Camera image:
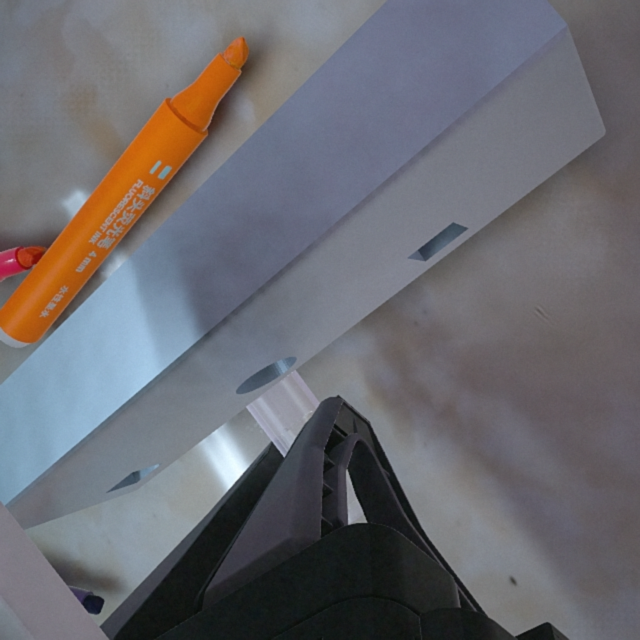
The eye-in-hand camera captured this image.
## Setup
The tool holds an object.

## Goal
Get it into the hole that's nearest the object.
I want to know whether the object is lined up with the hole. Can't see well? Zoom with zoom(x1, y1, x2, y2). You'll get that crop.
zoom(130, 220, 430, 520)
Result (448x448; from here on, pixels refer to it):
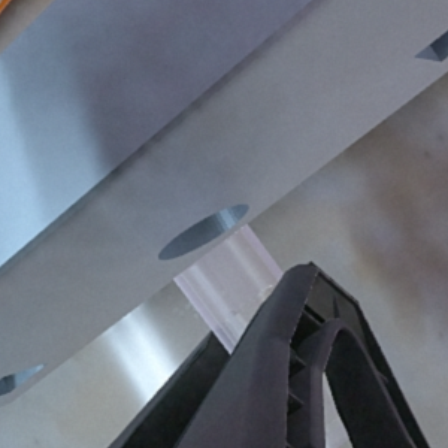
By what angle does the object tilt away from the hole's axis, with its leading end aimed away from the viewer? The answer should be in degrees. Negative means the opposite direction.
-12
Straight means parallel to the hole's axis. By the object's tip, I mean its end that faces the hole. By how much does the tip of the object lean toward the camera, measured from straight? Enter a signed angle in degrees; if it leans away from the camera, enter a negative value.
12°
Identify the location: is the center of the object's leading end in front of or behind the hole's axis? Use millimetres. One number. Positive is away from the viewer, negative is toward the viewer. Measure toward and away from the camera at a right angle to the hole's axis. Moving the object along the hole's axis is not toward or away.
4
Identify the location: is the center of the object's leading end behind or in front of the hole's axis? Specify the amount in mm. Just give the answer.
Behind, 4 mm
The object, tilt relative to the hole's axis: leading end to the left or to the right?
Left
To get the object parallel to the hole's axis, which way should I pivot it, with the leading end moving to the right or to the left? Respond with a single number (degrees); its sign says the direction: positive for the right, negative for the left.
6
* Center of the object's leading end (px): (210, 251)
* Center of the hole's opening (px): (204, 232)
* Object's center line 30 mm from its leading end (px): (318, 398)
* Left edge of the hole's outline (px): (158, 259)
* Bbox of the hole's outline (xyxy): [158, 204, 248, 260]
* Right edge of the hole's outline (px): (248, 206)
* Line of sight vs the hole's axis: 77 degrees
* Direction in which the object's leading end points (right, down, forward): [-0.60, -0.80, 0.03]
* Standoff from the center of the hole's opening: 2 mm
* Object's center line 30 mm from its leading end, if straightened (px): (303, 412)
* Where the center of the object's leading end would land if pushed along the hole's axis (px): (203, 238)
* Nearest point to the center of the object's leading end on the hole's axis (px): (211, 245)
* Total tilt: 13 degrees
